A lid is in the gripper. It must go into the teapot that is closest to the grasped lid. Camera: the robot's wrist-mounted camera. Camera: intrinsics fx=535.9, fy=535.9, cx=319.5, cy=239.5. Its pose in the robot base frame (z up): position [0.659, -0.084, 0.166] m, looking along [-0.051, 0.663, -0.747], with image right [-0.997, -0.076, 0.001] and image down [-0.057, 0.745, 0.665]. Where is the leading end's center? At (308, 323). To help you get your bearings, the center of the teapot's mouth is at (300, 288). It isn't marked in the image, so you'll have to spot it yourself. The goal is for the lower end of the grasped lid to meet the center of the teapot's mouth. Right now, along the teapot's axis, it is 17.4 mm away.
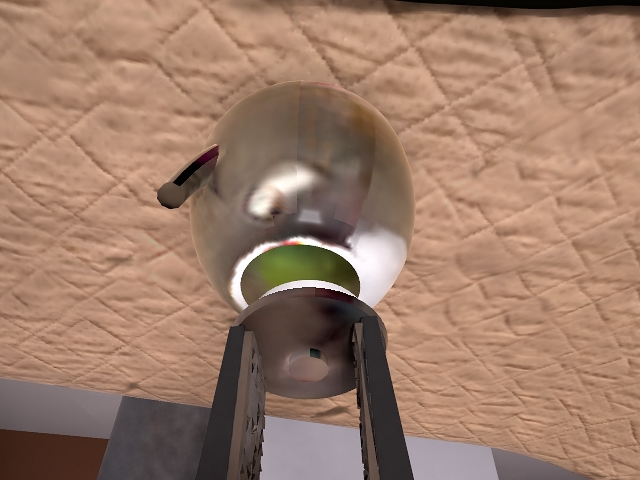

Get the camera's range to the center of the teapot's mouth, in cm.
17.8 cm

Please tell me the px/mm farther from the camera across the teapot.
2.1

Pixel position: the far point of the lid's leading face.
(307, 361)

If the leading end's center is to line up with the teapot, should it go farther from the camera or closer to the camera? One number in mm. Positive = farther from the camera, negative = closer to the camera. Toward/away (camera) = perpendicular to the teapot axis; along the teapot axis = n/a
3.4

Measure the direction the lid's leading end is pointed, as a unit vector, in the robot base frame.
[0.01, 0.07, -1.00]

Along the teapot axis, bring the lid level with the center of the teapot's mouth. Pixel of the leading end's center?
(309, 281)

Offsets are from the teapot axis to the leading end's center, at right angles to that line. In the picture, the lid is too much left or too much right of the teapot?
Too much right

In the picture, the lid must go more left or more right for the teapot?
More left

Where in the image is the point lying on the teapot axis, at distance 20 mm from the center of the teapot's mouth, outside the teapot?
(298, 337)

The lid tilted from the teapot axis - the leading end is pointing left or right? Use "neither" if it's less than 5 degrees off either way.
neither

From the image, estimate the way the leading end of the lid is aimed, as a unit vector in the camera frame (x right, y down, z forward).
[-0.02, -0.61, 0.79]

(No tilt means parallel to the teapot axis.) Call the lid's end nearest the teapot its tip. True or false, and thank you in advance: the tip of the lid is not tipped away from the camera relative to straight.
False

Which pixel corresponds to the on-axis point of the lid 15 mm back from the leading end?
(308, 362)

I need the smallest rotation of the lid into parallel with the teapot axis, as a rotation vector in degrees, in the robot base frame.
[-4, 1, 0]
